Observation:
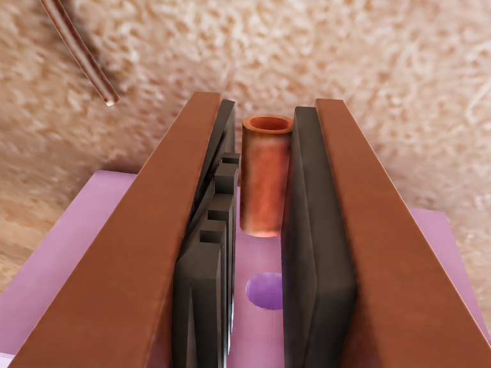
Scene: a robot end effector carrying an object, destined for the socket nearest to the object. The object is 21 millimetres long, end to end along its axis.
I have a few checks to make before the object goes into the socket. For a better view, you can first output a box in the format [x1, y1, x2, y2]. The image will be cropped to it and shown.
[70, 70, 350, 350]
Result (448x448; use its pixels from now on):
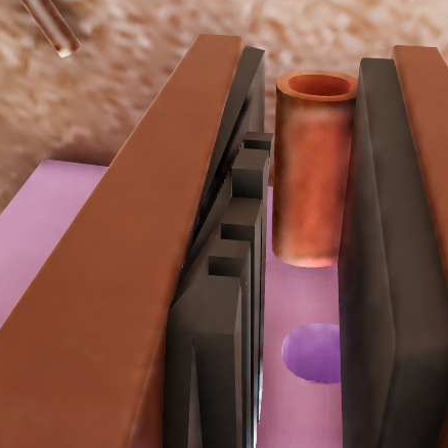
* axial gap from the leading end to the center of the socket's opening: 13 mm
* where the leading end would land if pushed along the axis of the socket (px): (302,318)
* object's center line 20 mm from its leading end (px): (319,90)
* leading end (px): (308,247)
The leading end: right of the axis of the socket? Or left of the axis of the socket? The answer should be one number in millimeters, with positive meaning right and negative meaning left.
-3
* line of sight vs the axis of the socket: 37 degrees
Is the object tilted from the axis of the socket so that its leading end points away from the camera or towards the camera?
towards
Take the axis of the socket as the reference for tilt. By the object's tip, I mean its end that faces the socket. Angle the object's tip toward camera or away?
away
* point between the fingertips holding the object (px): (308,164)
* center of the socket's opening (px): (323,351)
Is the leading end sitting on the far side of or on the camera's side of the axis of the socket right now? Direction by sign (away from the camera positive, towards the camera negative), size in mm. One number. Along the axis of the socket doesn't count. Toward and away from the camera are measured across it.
5
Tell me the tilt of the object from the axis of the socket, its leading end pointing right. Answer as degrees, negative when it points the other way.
0
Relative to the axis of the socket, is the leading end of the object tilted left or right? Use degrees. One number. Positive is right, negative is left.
0
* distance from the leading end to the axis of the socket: 6 mm
